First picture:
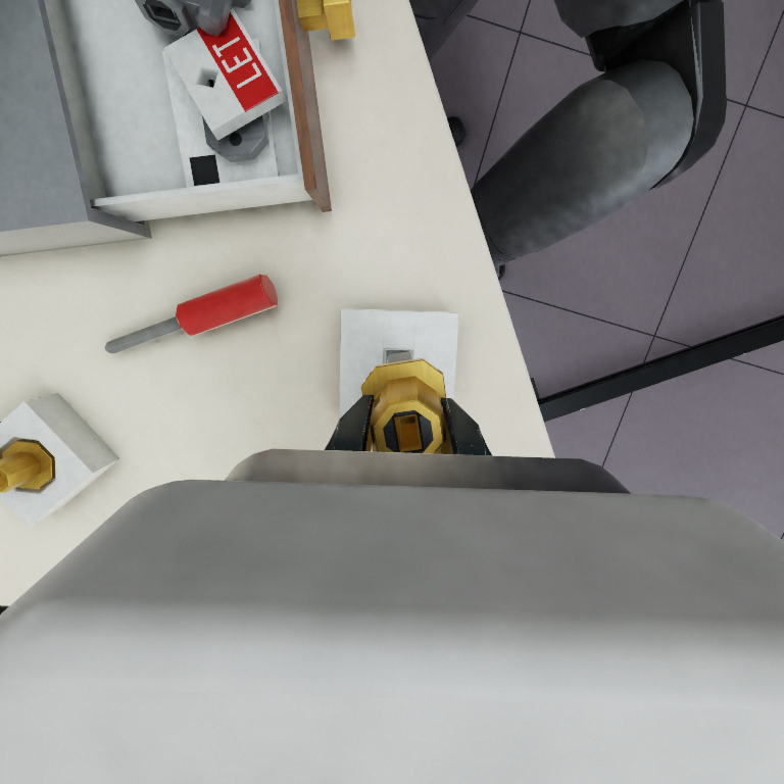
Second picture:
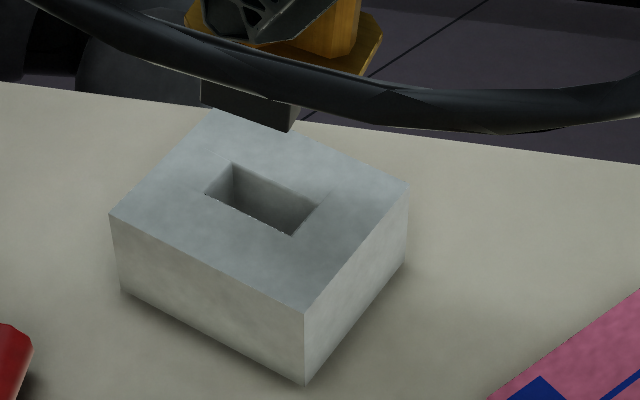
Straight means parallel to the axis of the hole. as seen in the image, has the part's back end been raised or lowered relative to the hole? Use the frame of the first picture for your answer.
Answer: it's been lowered.
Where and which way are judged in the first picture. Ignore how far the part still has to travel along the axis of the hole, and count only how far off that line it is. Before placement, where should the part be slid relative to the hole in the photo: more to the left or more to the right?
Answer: It should be slid more to the left.
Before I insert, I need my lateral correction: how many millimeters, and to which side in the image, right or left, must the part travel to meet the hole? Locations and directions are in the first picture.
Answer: 2.7 mm, left
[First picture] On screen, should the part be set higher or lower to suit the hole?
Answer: lower
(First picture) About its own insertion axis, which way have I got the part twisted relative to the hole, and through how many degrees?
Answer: Counterclockwise, through 11 degrees.
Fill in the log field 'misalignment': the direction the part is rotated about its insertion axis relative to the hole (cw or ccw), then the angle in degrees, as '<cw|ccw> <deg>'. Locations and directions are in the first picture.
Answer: ccw 11
